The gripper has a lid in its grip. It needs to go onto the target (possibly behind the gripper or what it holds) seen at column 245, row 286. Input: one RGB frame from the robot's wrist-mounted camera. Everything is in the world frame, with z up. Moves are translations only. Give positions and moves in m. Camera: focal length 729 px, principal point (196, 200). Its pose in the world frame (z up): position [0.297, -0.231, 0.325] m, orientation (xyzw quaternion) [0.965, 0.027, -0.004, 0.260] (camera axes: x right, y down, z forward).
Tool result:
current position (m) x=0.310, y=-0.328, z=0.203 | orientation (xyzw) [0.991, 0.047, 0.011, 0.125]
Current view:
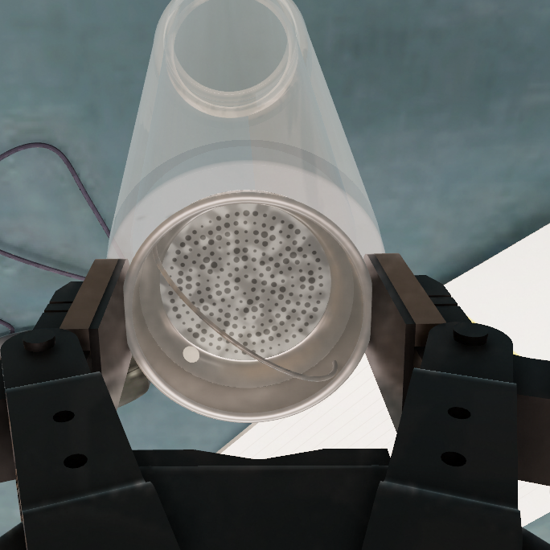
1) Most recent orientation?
[0.991, 0.047, 0.011, 0.125]
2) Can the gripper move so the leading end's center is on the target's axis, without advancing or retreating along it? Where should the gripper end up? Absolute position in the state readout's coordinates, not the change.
x=0.311, y=-0.334, z=0.203
